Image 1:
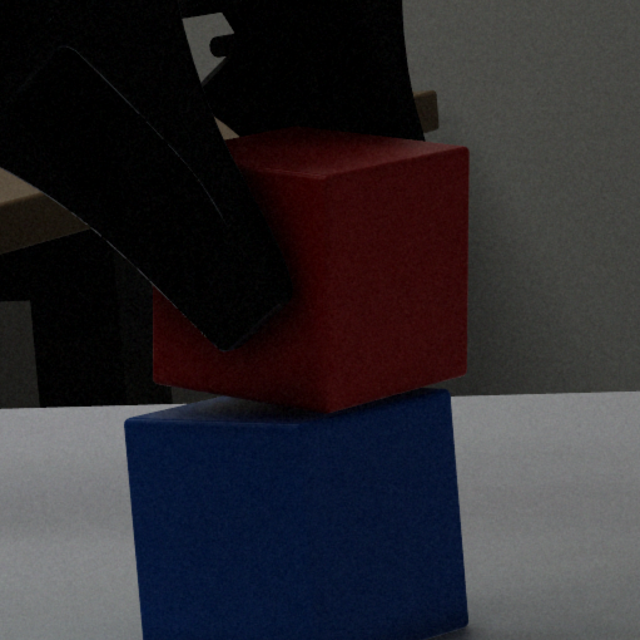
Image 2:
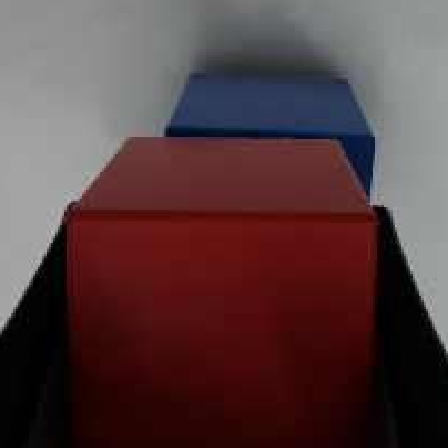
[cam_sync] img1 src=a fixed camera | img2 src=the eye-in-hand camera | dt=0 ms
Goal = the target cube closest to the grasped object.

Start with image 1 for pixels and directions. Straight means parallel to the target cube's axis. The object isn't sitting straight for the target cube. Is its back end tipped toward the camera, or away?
Toward
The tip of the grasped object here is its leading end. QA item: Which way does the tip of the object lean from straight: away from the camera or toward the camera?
The tip leans 5° away from the camera.
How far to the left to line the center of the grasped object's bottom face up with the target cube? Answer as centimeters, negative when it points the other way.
0.5
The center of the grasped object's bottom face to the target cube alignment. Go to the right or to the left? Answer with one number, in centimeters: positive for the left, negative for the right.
0.5
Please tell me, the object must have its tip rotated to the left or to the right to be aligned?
To the right.
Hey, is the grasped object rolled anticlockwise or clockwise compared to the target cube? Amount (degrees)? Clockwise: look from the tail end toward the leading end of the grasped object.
2° anticlockwise
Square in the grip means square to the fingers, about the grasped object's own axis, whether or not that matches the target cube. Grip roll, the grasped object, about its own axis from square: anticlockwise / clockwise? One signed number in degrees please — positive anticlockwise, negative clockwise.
1
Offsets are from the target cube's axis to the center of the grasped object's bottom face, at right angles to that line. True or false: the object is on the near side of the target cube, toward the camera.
False
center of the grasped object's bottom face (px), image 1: [310, 380]
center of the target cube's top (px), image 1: [286, 402]
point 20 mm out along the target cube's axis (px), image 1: [278, 306]
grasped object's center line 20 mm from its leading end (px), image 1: [310, 285]
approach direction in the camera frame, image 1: [0.09, 0.99, 0.11]
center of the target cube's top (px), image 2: [265, 228]
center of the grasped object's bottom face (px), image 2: [231, 233]
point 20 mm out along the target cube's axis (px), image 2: [265, 277]
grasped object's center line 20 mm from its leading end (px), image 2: [228, 273]
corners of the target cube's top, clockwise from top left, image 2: [163, 127], [377, 137], [360, 323], [160, 314]
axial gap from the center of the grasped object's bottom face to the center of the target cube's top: 0.4 cm
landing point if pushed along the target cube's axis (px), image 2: [232, 226]
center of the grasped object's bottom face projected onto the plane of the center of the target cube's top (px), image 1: [311, 397]
